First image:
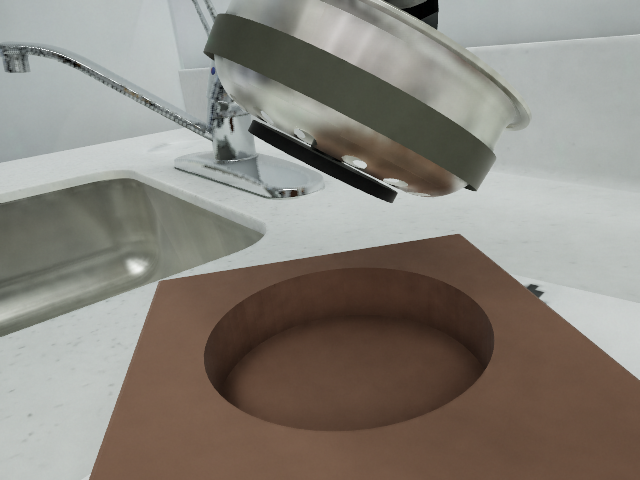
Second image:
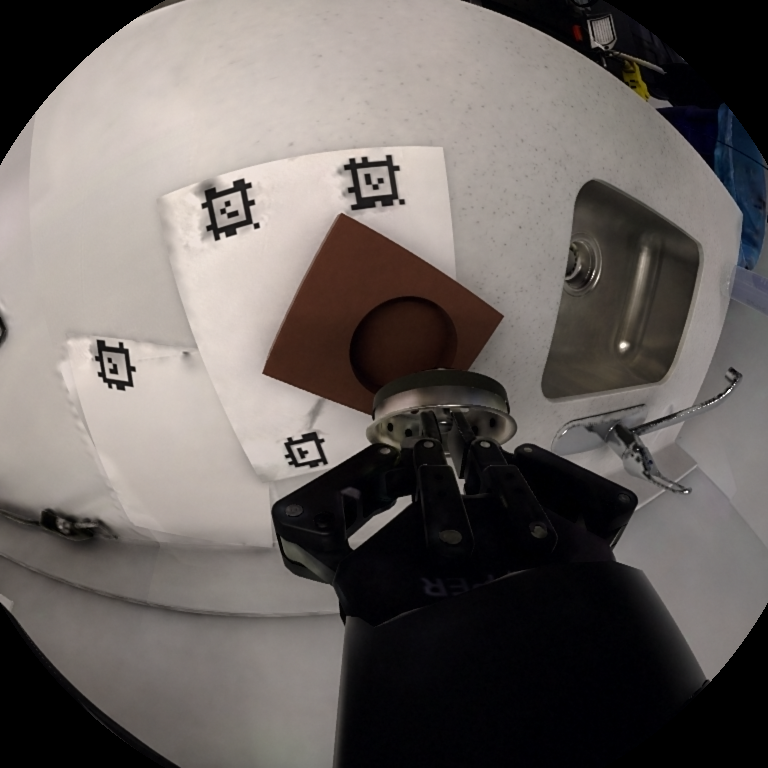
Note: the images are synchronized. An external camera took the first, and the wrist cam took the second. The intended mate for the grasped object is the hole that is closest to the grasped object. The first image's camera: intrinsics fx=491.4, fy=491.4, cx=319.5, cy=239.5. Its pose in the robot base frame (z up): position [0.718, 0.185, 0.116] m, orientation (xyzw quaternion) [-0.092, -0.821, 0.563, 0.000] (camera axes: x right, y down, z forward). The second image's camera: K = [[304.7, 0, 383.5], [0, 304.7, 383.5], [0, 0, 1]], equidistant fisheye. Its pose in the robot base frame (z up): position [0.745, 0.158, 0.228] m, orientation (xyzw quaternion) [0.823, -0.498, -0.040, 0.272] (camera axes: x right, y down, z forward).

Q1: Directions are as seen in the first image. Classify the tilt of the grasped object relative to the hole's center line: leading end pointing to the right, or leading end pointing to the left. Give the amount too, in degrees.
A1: Left, 32 deg
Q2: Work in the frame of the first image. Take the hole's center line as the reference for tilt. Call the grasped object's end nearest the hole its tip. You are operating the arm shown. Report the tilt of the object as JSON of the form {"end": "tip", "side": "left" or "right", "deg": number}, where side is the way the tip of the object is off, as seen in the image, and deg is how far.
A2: {"end": "tip", "side": "left", "deg": 32}
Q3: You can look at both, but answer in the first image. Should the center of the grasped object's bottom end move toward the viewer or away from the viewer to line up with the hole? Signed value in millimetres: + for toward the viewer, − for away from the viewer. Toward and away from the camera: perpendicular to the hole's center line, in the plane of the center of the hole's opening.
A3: 9.4
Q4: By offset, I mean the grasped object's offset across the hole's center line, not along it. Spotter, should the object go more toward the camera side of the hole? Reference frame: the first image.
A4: Yes
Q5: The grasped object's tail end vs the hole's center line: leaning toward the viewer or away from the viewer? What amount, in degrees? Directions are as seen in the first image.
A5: Away, 10 deg
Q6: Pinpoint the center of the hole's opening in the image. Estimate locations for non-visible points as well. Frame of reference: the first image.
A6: (345,328)
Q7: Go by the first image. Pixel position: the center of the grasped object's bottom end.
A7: (321,166)
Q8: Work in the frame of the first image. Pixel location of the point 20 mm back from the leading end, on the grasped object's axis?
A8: (355,95)
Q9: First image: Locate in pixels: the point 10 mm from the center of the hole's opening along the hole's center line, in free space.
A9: (342,296)
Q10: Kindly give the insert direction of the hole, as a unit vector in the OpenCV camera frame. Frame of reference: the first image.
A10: [0.10, 0.92, 0.37]
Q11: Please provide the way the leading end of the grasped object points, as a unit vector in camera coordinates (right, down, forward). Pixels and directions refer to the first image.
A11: [-0.44, 0.88, 0.18]
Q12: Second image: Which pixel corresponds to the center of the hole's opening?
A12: (405,351)
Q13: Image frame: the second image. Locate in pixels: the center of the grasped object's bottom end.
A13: (439,386)
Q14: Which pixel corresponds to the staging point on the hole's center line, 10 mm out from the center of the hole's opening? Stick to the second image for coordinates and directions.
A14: (409,357)
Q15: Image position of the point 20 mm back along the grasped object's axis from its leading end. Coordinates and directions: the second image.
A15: (441,418)
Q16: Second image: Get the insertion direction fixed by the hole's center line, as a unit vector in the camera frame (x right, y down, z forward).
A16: [-0.21, -0.49, 0.85]
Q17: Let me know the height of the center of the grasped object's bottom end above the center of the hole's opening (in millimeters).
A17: 43.8 mm
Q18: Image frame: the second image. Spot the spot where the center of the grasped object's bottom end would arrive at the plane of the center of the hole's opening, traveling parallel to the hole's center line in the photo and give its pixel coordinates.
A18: (417,355)
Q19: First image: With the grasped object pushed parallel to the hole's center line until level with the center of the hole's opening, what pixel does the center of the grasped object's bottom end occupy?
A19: (336,311)
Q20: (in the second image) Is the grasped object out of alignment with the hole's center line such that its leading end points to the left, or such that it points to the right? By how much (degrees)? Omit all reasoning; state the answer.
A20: Right, 13 deg
